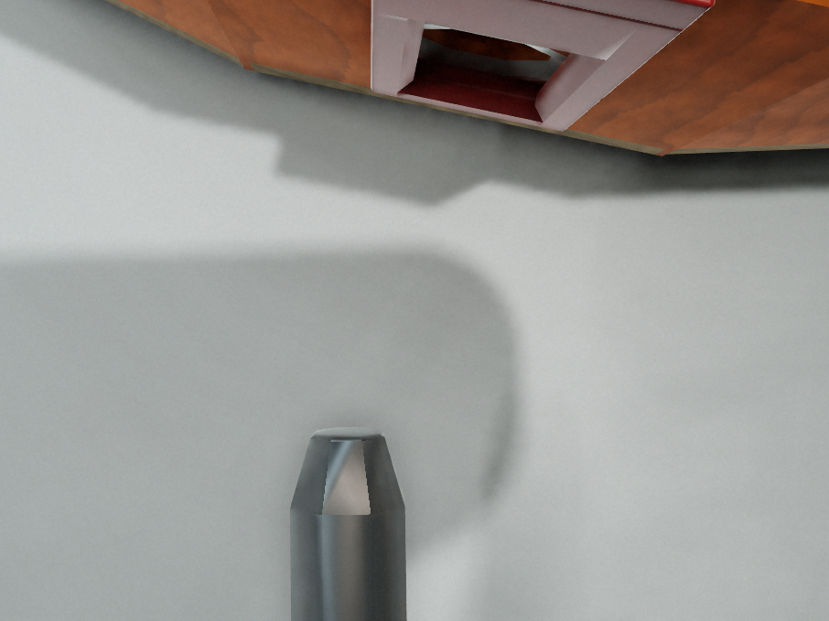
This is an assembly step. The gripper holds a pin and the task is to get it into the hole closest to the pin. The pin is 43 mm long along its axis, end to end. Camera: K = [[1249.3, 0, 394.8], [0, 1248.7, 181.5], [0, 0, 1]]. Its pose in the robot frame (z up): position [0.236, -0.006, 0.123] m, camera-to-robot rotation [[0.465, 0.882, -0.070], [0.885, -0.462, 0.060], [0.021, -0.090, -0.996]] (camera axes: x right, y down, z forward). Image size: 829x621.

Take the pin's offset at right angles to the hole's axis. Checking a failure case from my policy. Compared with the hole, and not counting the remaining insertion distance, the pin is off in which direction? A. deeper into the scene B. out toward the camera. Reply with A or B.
A
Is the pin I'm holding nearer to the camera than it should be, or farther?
It's farther than it should be.
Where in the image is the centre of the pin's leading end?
[347, 431]
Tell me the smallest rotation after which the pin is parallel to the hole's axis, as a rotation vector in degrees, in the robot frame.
[-1, -1, -12]
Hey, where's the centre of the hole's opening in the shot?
[484, 76]
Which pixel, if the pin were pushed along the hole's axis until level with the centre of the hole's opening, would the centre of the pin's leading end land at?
[417, 80]
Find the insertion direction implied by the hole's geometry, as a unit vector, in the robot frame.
[-0.78, 0.63, 0.00]
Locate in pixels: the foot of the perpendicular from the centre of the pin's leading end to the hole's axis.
[410, 456]
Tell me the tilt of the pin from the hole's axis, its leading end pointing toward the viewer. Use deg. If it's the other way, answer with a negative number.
2
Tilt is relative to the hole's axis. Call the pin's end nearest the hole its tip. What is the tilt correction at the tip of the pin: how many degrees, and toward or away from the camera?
2° away from the camera
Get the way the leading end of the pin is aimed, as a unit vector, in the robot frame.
[-0.89, 0.45, 0.03]
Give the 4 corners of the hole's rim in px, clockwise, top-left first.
[417, 23], [591, 58], [535, 116], [405, 90]
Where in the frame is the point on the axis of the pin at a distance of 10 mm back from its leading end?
[349, 574]
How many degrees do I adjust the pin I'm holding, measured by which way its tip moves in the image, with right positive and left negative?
12°
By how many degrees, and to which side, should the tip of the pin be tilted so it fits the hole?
12° to the right
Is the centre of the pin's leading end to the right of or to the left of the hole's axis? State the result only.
left
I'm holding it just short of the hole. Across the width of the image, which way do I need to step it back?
To the right.
